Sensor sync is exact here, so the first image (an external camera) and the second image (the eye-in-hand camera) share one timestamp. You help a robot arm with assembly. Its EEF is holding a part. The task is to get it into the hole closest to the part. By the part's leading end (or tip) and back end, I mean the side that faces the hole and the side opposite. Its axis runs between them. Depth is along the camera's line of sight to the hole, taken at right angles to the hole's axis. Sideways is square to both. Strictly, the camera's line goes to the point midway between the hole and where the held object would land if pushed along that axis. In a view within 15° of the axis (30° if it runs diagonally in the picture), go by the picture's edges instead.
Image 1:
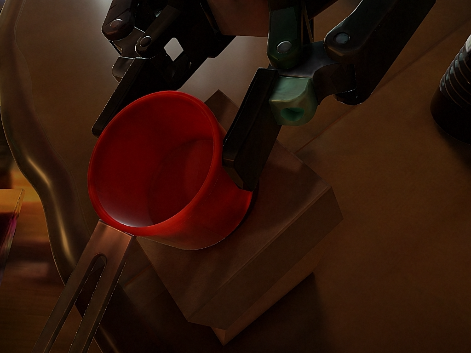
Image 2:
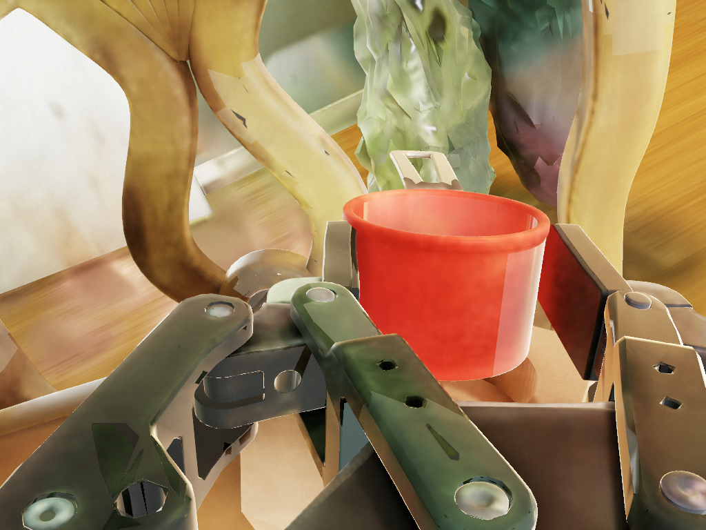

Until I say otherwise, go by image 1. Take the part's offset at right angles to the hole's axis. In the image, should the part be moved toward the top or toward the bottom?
Top
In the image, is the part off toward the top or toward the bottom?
Bottom
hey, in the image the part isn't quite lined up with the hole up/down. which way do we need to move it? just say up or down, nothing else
up
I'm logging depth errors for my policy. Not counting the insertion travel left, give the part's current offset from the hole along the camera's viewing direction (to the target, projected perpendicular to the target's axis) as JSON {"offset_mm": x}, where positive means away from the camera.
{"offset_mm": -3}
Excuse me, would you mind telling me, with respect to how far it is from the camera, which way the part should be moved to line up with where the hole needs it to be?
Farther from the camera
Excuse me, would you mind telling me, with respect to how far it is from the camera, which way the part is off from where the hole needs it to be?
Too near the camera
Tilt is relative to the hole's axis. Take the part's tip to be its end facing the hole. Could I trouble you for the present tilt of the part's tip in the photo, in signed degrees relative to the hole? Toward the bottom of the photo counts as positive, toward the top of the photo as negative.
-4.2°
